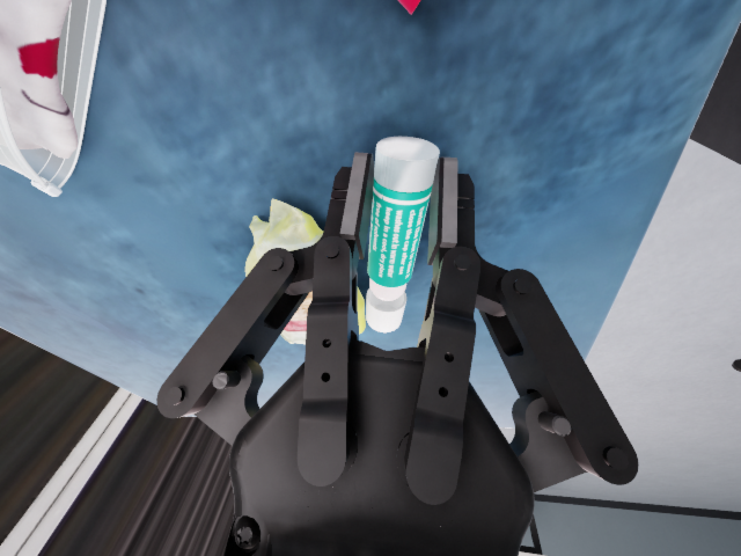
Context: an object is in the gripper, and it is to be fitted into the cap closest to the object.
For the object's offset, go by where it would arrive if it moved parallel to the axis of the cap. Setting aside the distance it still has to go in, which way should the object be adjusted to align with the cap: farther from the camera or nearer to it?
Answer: Farther
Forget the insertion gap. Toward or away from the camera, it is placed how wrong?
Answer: Too much toward the camera
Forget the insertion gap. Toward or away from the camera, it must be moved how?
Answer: Away from the camera
